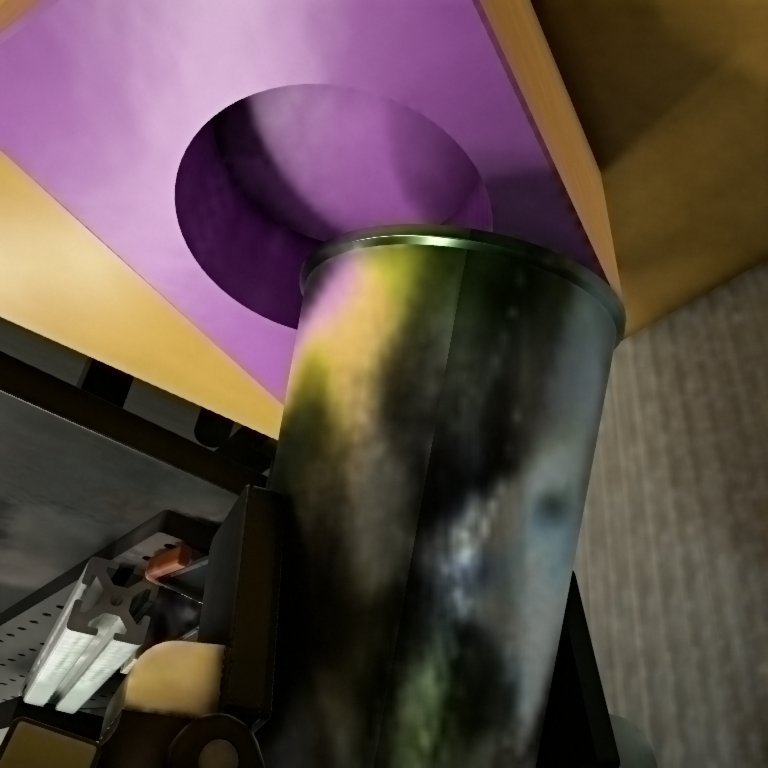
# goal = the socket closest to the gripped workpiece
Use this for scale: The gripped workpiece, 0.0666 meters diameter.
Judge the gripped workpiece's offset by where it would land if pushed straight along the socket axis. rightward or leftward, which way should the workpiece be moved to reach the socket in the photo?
leftward
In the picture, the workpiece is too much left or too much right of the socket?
Too much right
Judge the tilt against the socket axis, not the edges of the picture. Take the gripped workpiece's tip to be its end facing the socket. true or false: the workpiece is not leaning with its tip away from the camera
true
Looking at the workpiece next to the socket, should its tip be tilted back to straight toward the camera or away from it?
Its tip should be tilted back away from the camera.
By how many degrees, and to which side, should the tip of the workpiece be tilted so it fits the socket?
6° to the left
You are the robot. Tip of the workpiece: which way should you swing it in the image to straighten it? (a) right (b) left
b
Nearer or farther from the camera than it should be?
farther
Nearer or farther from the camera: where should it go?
nearer
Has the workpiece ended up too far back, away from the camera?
Yes
